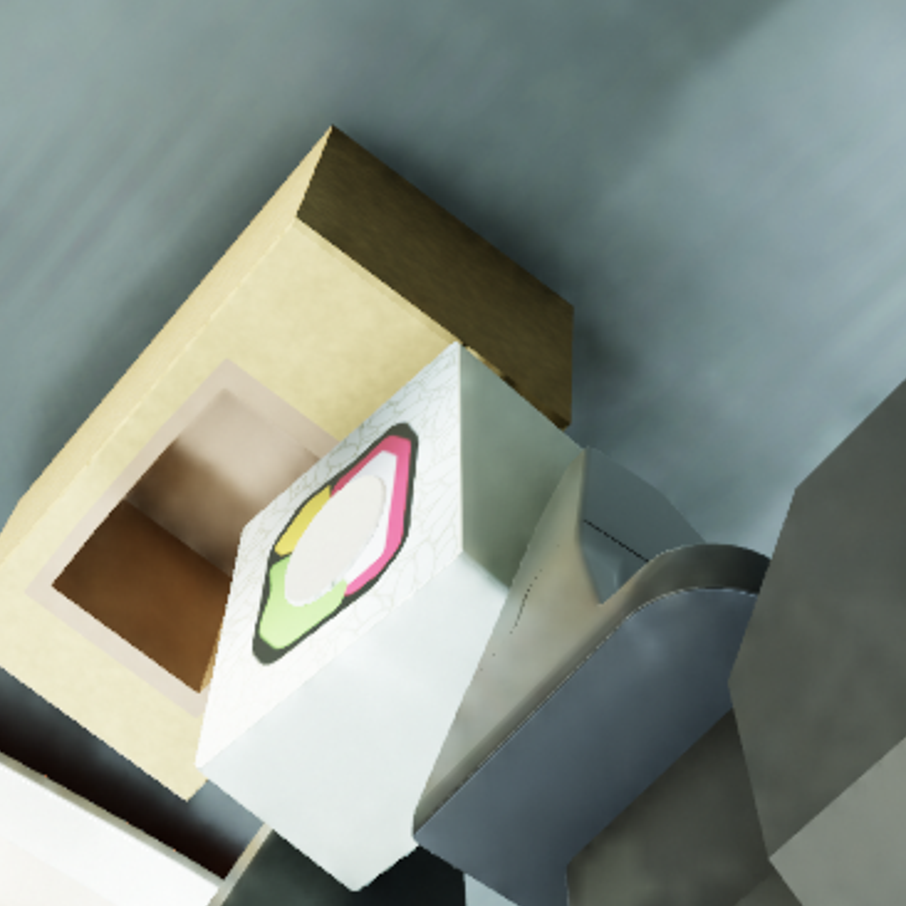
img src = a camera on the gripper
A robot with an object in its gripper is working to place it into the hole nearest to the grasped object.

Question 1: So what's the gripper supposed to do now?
Swing the object's rear end 4.7° to the left, pivoting on its leading end. Roll it 6.0° anticlockwise, as seen from its rear end. Shift the object 22.1 mm to the left and 19.9 mm further from the camera. Then guide it straight in.
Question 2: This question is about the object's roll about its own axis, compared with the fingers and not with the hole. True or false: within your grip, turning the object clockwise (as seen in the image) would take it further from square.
True
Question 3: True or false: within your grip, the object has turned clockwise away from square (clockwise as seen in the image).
True
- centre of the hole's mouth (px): [210, 546]
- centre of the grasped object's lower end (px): [412, 490]
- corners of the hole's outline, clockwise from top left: [221, 384], [385, 507], [200, 696], [47, 583]
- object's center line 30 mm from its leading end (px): [405, 677]
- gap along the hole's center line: 3.5 mm
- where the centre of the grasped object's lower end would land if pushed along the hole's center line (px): [416, 473]
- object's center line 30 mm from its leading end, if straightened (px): [380, 674]
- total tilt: 4.8°
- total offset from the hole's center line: 29.7 mm
